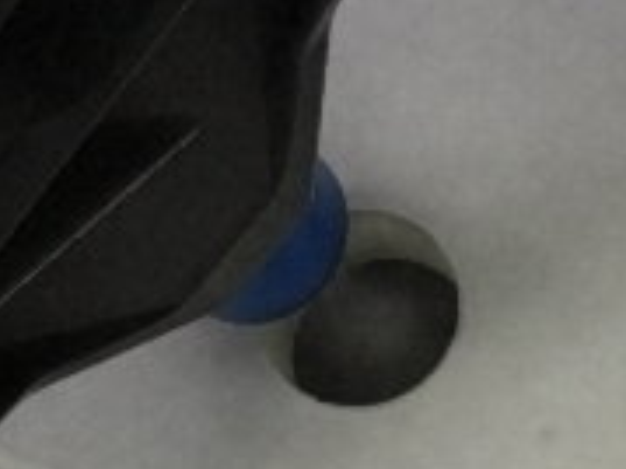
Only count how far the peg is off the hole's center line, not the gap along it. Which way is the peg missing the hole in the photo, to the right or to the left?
It's missing it to the left.
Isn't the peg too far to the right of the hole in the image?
No
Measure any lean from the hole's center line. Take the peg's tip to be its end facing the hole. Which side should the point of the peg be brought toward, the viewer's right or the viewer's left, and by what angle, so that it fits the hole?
The viewer's left, 5°
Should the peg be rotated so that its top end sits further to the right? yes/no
yes
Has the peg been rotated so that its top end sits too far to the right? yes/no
no
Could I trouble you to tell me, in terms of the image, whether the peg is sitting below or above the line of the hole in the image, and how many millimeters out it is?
Above, 6 mm
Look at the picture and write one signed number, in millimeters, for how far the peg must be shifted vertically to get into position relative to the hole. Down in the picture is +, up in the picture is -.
+6 mm
